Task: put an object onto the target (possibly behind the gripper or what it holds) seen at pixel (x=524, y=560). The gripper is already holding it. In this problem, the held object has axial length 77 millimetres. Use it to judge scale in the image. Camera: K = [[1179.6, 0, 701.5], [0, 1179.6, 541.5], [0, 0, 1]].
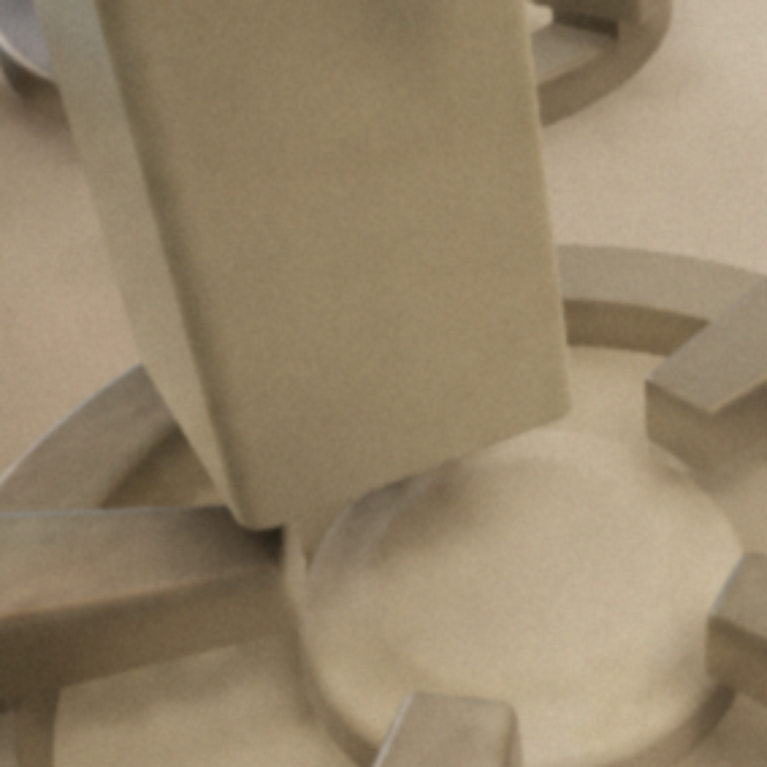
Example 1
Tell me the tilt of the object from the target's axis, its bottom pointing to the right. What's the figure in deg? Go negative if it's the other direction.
-2
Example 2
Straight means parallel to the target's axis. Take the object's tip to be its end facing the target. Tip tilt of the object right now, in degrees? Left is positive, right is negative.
+2°
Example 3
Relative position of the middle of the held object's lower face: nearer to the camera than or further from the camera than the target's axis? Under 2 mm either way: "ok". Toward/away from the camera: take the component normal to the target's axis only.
Further
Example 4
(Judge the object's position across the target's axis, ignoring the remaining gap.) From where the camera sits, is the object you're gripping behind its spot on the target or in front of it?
Behind
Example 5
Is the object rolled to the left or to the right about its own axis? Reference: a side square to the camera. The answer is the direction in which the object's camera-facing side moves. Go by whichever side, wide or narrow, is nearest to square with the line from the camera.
Right
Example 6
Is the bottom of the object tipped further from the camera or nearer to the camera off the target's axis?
Nearer
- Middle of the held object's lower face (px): (354, 382)
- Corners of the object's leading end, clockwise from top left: (133, 352), (433, 262), (583, 413), (248, 541)
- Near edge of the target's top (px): (557, 697)
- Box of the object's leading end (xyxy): [133, 262, 583, 541]
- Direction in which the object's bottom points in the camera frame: [-0.03, 0.72, 0.69]
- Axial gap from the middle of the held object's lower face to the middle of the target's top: 16.2 mm
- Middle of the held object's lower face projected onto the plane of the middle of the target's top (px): (382, 494)
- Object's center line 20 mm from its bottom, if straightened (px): (310, 207)
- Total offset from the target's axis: 19.1 mm
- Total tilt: 5°
